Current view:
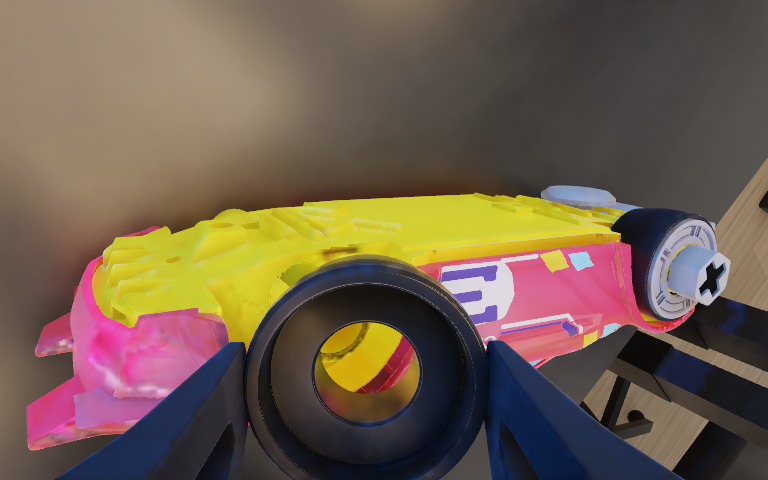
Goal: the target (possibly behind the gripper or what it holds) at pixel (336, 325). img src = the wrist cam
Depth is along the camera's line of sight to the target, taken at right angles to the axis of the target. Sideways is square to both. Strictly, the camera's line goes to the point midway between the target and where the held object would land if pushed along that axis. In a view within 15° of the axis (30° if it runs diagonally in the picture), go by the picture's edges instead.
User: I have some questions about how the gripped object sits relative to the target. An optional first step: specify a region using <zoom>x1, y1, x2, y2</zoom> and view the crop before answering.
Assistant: <zoom>170, 130, 510, 470</zoom>
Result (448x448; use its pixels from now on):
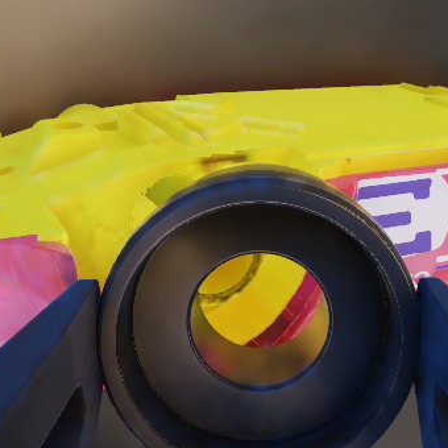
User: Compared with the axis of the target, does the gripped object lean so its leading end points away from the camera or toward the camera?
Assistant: Away
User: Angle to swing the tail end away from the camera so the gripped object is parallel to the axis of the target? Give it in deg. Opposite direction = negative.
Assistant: 24
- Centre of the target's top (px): (219, 258)
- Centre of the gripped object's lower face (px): (259, 288)
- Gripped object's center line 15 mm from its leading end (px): (259, 320)
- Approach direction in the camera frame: [-0.48, -0.24, 0.84]
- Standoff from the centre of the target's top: 0.016 m
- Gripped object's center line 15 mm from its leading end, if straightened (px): (303, 327)
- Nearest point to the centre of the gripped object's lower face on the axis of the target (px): (257, 292)
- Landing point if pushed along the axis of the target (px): (222, 254)
